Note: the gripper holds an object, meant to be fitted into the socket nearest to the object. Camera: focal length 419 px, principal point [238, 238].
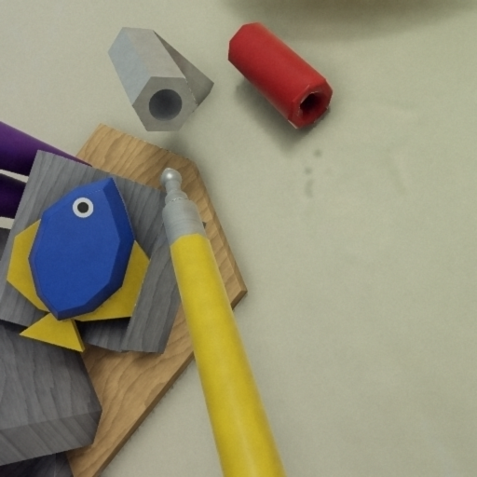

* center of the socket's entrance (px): [165, 105]
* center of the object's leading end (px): [168, 169]
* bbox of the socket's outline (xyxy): [148, 89, 182, 121]
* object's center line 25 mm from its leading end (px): [185, 232]
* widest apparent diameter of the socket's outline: 34 px
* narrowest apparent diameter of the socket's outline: 31 px
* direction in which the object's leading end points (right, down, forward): [-0.28, -0.71, 0.65]
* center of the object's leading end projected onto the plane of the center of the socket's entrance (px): [147, 127]
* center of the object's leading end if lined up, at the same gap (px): [188, 146]
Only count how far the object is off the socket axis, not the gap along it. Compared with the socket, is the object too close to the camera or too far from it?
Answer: Too far
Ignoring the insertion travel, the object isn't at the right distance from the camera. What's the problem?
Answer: It's too far from the camera.
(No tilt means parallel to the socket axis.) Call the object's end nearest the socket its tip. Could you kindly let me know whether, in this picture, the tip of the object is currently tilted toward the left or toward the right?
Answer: The tip is tilted toward the right.
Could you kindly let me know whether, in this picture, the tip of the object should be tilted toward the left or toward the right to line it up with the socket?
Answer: The tip should be tilted toward the left.
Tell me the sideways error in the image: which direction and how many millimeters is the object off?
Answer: Left, 8 mm
